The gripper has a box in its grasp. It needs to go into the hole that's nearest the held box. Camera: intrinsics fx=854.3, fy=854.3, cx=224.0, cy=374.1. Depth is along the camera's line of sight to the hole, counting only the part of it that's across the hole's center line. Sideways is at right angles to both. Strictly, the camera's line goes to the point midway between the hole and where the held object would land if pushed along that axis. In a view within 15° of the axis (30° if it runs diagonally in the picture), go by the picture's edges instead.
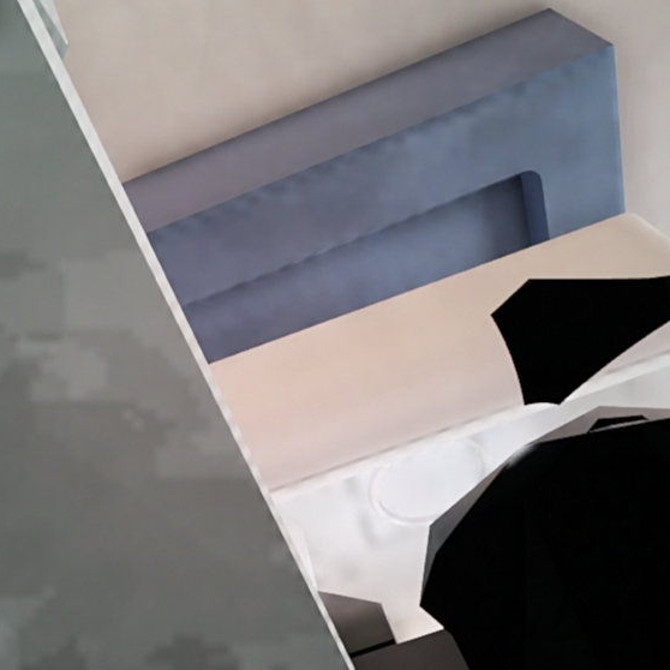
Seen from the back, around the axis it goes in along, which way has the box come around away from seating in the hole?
Clockwise
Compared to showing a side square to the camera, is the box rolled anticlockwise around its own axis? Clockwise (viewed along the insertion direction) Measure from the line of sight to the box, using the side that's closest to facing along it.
No
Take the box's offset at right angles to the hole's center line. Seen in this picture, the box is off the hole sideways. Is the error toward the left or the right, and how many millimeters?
Toward the right, 5.0 mm
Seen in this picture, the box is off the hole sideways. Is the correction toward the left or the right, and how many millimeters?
Toward the left, 5.0 mm
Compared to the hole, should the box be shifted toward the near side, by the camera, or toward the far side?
Toward the far side, 6.6 mm.
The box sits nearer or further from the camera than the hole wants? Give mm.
Nearer, 6.6 mm.
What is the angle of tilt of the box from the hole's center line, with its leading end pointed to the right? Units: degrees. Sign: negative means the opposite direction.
0
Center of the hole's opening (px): [371, 413]
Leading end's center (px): [426, 472]
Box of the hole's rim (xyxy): [105, 165, 581, 591]
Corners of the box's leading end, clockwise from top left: [135, 387], [637, 204], [646, 537], [278, 660]
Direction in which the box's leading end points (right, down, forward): [-0.15, -0.59, 0.79]
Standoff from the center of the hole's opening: 28.1 mm
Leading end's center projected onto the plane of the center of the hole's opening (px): [383, 383]
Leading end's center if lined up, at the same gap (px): [411, 504]
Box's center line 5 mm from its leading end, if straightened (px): [435, 491]
